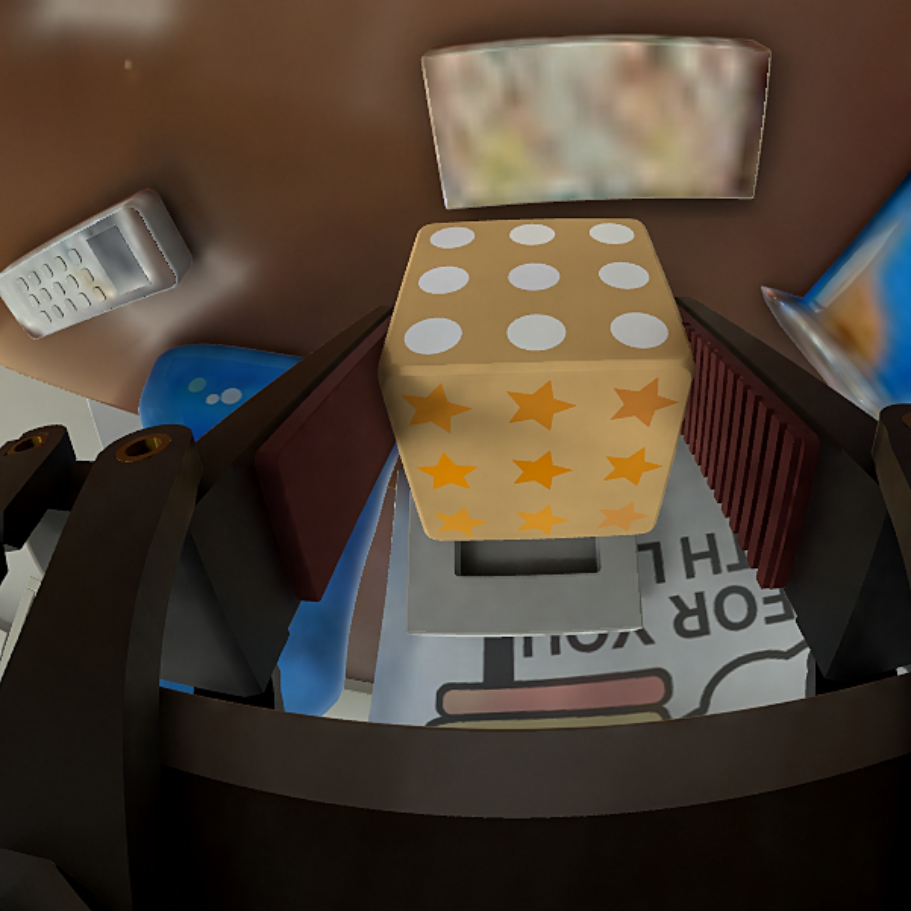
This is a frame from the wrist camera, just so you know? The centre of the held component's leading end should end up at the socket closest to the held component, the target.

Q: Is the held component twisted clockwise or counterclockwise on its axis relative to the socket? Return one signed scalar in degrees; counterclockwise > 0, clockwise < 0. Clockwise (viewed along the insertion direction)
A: 0
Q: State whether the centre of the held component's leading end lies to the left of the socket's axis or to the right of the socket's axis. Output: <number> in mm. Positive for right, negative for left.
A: 5.8
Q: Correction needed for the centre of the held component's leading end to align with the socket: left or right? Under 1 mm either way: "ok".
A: left
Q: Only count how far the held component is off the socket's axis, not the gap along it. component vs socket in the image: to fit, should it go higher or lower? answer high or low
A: high
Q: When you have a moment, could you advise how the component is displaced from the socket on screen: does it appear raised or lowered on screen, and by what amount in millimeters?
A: Lowered, 4.9 mm
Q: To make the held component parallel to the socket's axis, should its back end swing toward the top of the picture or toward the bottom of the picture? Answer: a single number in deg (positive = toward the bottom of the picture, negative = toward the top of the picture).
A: 19
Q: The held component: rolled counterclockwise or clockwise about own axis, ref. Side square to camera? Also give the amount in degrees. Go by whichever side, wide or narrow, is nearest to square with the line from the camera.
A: counterclockwise, 1°
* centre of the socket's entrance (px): [525, 504]
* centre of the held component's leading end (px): [537, 453]
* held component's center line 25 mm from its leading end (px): [536, 386]
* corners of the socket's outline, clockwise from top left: [456, 440], [592, 436], [601, 572], [454, 576]
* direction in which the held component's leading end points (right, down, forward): [0.00, 0.71, 0.70]
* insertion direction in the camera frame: [0.00, 0.45, 0.89]
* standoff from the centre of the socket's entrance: 72.4 mm
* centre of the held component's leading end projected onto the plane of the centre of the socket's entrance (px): [540, 516]
